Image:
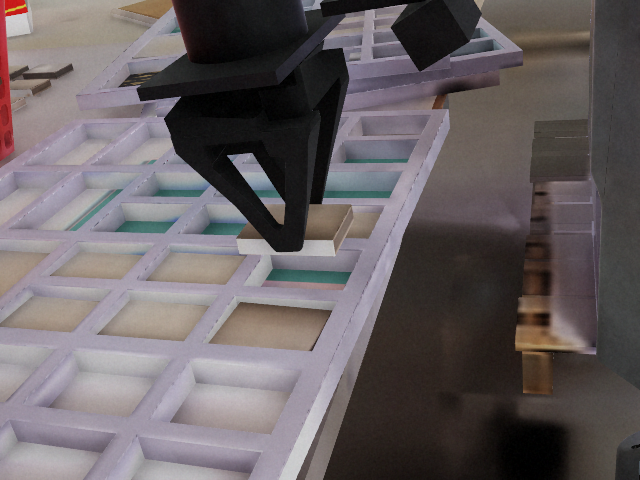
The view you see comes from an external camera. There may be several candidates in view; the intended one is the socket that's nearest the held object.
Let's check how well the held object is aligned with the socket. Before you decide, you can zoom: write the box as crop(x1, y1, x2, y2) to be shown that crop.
crop(200, 140, 410, 350)
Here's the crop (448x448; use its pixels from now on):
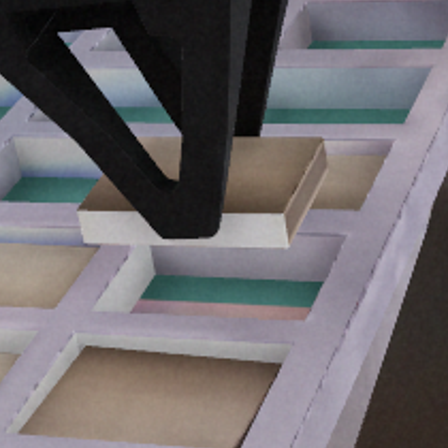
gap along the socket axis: 20 mm
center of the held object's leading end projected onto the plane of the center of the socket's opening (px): (220, 276)
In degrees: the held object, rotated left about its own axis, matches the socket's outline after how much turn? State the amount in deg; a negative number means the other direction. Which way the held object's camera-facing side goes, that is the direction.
1
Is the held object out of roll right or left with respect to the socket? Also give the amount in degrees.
right, 1 degree
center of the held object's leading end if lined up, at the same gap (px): (208, 203)
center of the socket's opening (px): (220, 272)
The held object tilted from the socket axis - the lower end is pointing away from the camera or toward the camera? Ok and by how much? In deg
away, 1 degree
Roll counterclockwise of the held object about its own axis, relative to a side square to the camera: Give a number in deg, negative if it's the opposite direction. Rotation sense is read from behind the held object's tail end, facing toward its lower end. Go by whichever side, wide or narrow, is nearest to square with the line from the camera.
-24
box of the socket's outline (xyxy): [88, 229, 347, 321]
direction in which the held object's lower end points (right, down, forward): [0.15, 0.86, 0.48]
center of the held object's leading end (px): (208, 207)
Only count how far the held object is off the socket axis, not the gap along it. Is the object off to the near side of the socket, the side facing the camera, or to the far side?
near
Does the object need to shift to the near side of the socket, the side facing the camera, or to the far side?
far
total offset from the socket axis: 2 mm
